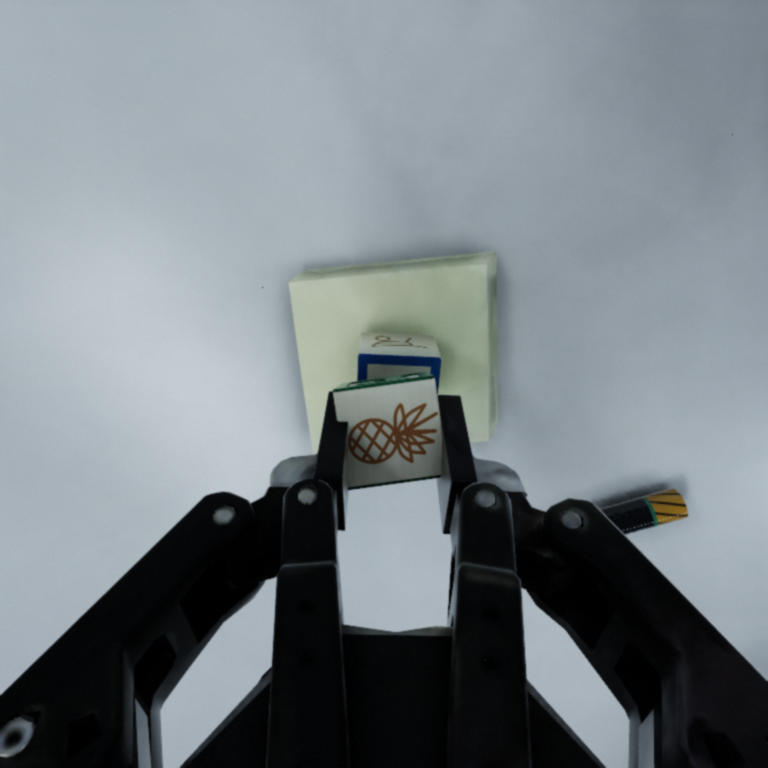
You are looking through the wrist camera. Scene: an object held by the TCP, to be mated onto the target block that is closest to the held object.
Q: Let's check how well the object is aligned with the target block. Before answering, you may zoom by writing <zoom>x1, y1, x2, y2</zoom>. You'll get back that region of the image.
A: <zoom>280, 310, 500, 530</zoom>
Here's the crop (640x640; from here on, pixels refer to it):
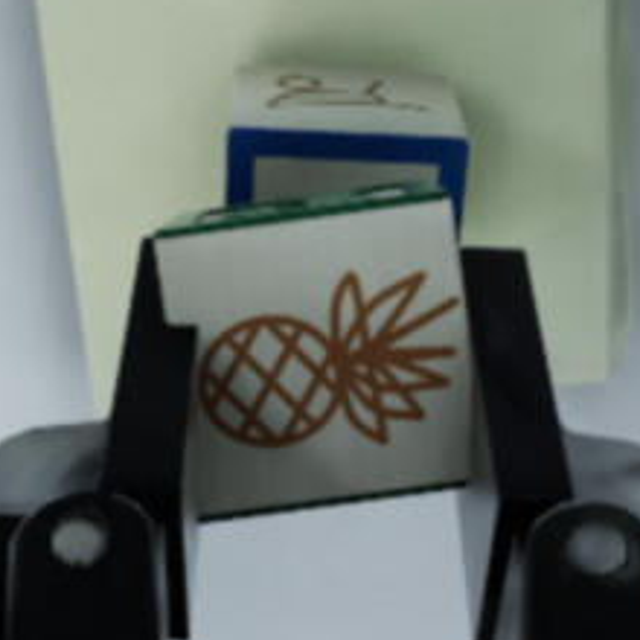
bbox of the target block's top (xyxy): [220, 127, 470, 357]
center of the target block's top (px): (341, 245)
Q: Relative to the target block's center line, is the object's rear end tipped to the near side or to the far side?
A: near side
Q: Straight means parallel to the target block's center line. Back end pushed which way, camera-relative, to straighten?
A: Away from the camera.
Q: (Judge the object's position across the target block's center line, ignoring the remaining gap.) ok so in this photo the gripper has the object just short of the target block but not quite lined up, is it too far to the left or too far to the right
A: too far to the left
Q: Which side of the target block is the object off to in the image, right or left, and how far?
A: Left, 3.2 mm
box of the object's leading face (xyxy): [178, 178, 458, 457]
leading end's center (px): (319, 318)
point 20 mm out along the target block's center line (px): (347, 315)
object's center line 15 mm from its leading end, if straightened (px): (321, 378)
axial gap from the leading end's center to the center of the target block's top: 10.3 mm
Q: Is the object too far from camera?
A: Yes
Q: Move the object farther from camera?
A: No
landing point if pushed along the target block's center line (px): (318, 283)
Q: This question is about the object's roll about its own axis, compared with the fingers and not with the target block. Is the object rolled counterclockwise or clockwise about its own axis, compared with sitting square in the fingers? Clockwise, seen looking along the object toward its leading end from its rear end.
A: counterclockwise
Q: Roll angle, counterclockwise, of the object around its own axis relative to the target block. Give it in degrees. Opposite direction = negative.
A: 11
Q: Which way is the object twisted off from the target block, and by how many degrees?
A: Counterclockwise, 11°
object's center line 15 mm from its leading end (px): (320, 337)
